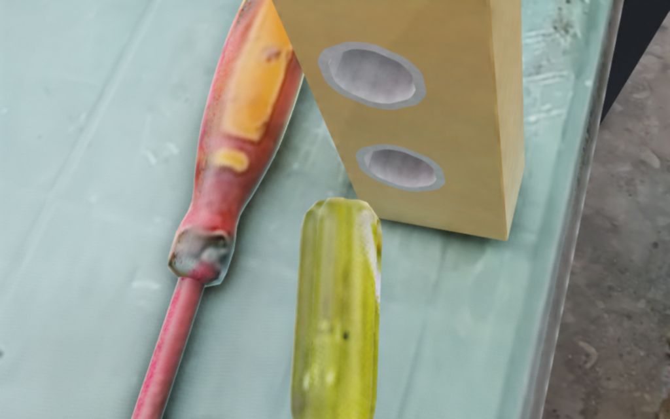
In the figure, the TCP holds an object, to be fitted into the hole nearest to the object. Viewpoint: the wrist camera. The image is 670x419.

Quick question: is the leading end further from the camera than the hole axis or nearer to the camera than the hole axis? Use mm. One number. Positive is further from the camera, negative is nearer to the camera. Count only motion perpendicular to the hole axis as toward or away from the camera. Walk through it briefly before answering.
Leading end at (342, 205), hole at (371, 77)
Gap along the axis ≈ 30.6 mm
Pushed straight in, it lands at (377, 99)
Its miss has a component of 18.7 px further from the camera
Scale that way ≈ 2.15 px/mm
Offset = 18.7 / 2.15 = 8.7 mm
=> +8.7

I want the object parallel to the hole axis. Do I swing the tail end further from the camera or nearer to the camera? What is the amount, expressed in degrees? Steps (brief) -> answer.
If it were straight, the object would be seen about 67° from end-on
It's seen about 73° from end-on
Its tail end leans 73 - 67 = 6° further from the camera, so its leading end points nearer to the camera
=> Nearer, 6°

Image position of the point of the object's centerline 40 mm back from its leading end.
(335, 377)

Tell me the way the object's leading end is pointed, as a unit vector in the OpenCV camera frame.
[0.04, -0.96, 0.28]

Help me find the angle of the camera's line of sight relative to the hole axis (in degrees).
58°

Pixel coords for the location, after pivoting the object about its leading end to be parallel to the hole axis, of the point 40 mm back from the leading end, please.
(289, 366)
